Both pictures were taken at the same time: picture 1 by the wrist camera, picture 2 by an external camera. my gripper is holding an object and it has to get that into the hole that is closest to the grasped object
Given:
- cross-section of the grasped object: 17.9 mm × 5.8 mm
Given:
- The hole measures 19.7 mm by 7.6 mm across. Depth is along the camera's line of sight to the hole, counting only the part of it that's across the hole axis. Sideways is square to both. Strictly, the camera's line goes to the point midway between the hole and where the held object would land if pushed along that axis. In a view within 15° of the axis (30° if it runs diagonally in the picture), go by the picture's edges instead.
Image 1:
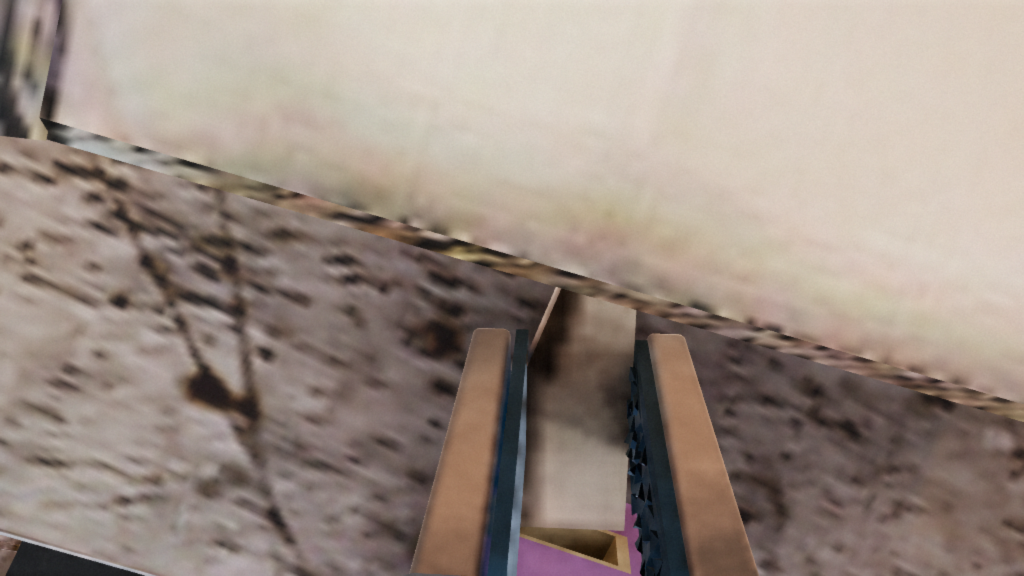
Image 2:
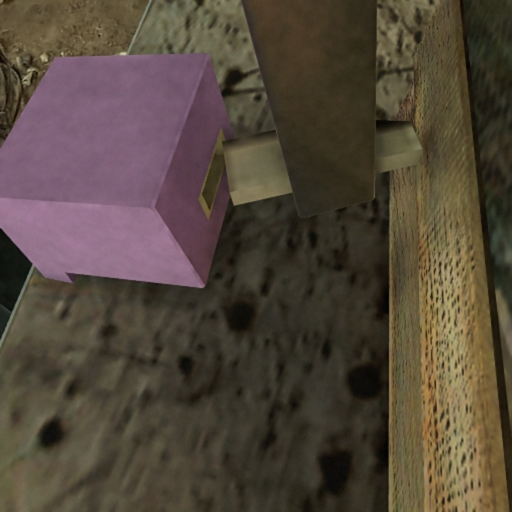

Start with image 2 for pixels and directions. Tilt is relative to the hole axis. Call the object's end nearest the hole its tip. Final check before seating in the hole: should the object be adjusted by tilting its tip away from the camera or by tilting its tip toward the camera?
It should be adjusted by tilting its tip 14.4° away from the camera.
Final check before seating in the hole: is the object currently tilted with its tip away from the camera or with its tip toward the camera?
It is tilted with its tip 14.4° toward the camera.
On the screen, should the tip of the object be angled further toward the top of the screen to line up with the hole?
Yes
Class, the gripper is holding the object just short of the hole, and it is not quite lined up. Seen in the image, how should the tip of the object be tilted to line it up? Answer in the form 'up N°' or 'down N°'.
up 14.6°
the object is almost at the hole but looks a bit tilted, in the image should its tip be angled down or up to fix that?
its tip should be angled up.
